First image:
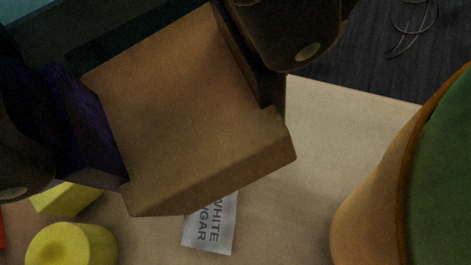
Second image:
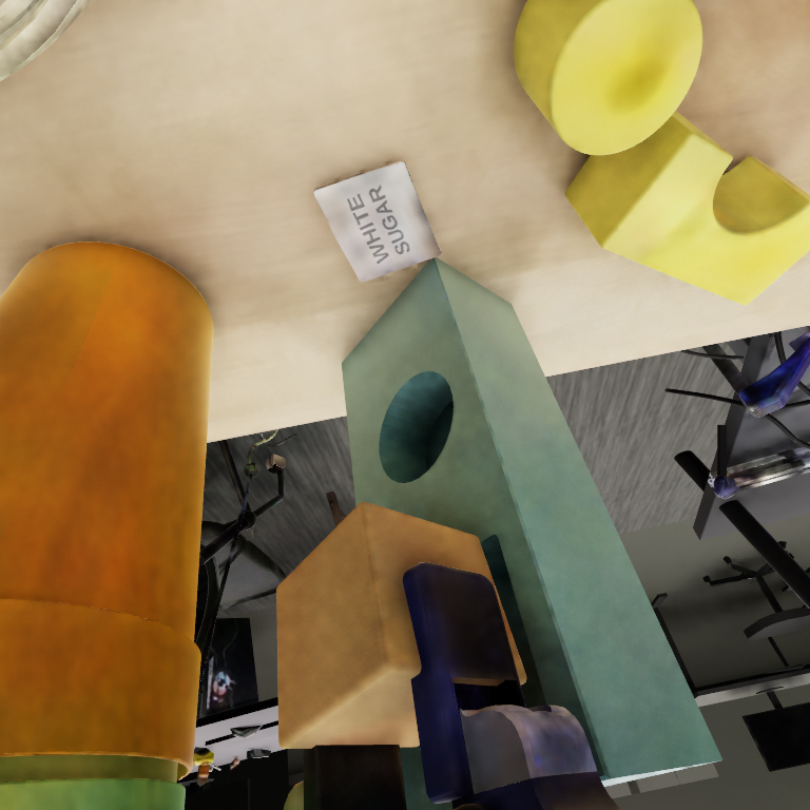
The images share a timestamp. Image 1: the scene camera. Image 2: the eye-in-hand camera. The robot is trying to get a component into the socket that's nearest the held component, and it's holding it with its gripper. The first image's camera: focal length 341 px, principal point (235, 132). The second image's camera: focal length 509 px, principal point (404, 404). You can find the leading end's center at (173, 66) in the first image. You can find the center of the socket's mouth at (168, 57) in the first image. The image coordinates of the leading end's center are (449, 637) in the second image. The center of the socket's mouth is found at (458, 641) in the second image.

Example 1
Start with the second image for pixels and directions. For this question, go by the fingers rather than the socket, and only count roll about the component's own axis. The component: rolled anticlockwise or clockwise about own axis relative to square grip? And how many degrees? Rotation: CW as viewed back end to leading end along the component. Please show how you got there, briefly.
Across its leading end, its midline runs from (432, 572) to (470, 717)
Square in the fingers, that would run from (437, 569) to (464, 720)
So it's rolled about 6° anticlockwise
Answer: Anticlockwise, 6°
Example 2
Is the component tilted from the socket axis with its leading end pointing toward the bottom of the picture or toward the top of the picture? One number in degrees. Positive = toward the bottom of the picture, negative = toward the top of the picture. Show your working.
Leading end at (449, 637)
30 mm back along its center line: (347, 622)
If it were straight, that would be at (346, 629)
The difference has a component of 6.9 px toward the top of the picture
At about 5.12 px/mm, that's 6.9 / 5.12 = 1.3 mm
Its back end leans asin(1.3 / 30) = 2° that way, so its leading end points toward the bottom of the picture
Answer: 2
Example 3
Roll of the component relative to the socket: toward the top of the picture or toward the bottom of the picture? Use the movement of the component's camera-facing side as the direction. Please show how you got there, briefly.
Across its leading end, its midline runs from (432, 572) to (470, 717)
Matched to the socket, that would run from (437, 569) to (463, 720)
So it's rolled about 7° toward the top of the picture
Answer: Up
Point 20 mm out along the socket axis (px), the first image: (197, 115)
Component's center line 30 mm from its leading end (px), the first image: (217, 160)
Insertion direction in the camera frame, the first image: [-0.44, -0.83, 0.33]
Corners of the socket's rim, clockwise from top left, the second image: (397, 595), (496, 532), (548, 708), (420, 753)
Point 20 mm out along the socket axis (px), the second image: (394, 636)
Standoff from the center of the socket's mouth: 3.0 mm
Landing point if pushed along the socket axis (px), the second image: (458, 638)
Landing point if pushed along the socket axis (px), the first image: (169, 58)
